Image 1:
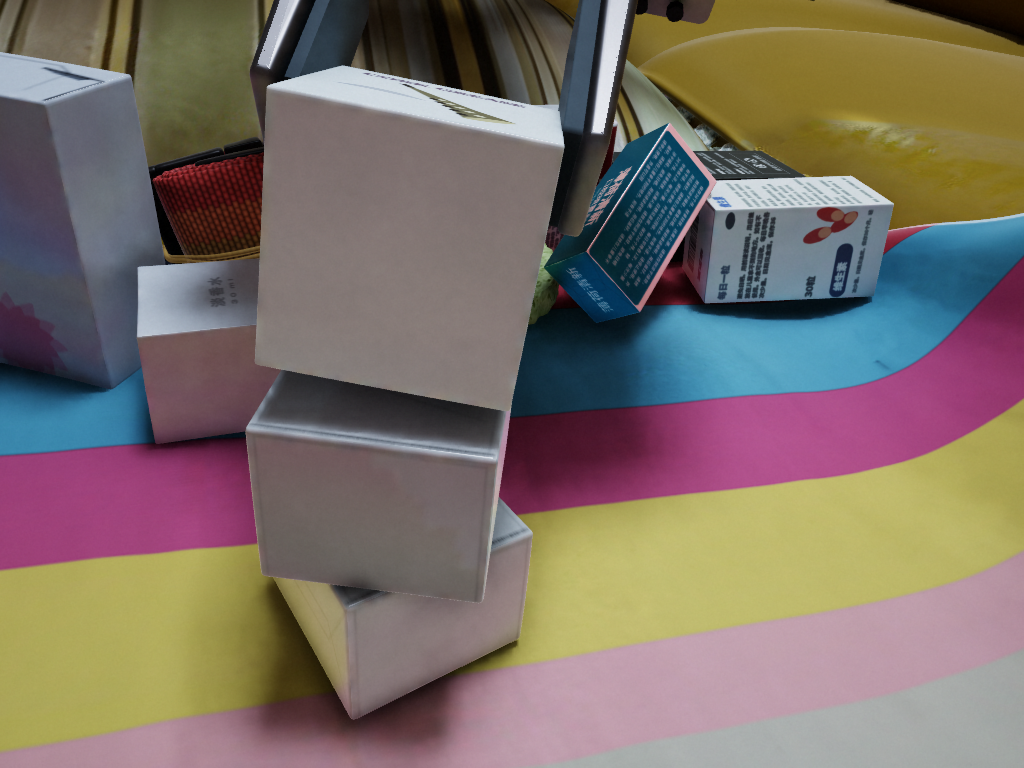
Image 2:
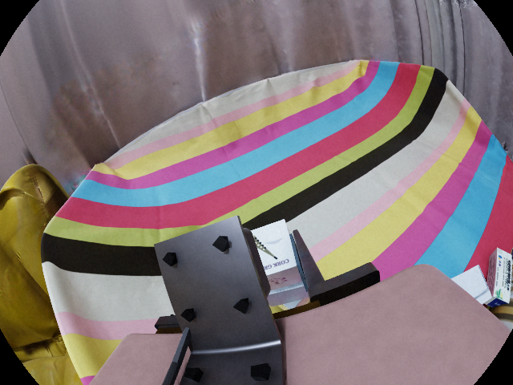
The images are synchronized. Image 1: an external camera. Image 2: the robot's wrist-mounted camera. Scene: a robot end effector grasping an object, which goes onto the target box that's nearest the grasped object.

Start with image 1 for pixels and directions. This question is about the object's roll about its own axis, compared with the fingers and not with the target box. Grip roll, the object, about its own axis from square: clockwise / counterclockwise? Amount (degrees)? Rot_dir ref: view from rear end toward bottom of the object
0°

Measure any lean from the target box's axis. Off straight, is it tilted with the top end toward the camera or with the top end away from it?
Top away

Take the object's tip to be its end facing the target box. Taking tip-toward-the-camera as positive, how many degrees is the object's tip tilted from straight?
7 degrees

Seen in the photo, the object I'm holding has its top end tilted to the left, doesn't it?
No

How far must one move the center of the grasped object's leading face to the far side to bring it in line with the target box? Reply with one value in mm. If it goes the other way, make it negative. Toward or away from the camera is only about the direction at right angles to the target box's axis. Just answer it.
-0.5
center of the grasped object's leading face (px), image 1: (404, 339)
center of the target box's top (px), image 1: (400, 366)
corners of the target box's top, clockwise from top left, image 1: (323, 294), (522, 317), (502, 460), (240, 429)
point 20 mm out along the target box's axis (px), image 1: (401, 262)
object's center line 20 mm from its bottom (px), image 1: (419, 227)
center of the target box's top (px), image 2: (279, 268)
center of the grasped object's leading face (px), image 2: (278, 266)
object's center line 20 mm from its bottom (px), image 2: (272, 258)
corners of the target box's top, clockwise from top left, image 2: (255, 254), (295, 243), (307, 284), (261, 296)
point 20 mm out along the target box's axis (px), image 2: (275, 257)
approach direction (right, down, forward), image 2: [0.27, 0.75, 0.61]
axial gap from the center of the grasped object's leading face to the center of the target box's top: 5.2 mm
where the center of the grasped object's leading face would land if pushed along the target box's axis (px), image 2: (279, 269)
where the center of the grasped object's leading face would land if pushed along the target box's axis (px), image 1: (403, 364)

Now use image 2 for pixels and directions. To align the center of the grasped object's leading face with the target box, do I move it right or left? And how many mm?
0.5 mm right
